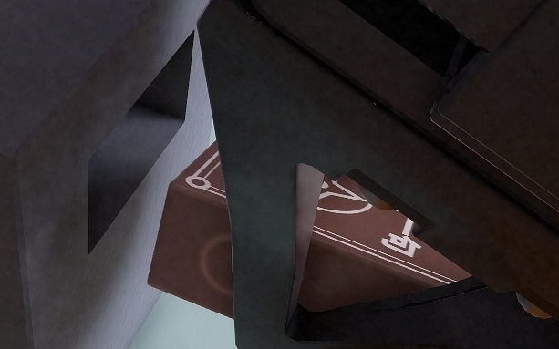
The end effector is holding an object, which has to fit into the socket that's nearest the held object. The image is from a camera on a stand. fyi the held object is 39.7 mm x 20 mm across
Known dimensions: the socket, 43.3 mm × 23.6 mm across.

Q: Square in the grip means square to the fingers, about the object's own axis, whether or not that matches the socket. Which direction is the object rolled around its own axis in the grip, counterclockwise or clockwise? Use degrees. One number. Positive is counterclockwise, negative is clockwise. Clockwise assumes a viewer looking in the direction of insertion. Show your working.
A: Across its leading end, its midline runs from [187, 237] to [211, 142]
Square in the fingers, that would run from [194, 226] to [203, 151]
So it's rolled about 21° clockwise
Answer: -21

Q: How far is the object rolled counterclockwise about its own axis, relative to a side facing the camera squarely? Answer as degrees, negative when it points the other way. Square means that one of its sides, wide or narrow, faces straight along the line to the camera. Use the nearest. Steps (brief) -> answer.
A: Across its leading end, its midline runs from [187, 237] to [211, 142]
Square to the camera, that would run from [179, 242] to [218, 139]
So it's rolled about 28° counterclockwise
Answer: 28

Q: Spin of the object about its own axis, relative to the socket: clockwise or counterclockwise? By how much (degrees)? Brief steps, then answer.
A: Across its leading end, its midline runs from [187, 237] to [211, 142]
Matched to the socket, that would run from [194, 228] to [204, 150]
So it's rolled about 18° clockwise
Answer: clockwise, 18°

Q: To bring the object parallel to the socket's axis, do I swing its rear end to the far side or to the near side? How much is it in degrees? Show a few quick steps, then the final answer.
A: If it were straight, the object would be seen about 78° from end-on
It's seen about 77° from end-on
Its rear end leans 78 - 77 = 1° to the near side, so its leading end points to the far side
Answer: far side, 1°

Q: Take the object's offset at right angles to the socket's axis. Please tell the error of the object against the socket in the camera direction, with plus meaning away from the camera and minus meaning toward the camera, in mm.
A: -5.0 mm

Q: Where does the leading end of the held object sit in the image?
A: [199, 191]

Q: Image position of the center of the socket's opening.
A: [143, 138]

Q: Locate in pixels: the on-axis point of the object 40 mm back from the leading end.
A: [405, 271]

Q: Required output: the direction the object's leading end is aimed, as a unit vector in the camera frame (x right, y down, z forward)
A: [-0.93, -0.37, 0.07]

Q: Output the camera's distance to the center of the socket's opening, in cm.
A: 16.4 cm

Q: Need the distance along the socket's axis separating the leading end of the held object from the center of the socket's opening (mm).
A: 14.5 mm

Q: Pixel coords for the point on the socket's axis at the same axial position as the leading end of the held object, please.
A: [214, 165]

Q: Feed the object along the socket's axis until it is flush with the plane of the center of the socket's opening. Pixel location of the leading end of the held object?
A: [125, 162]
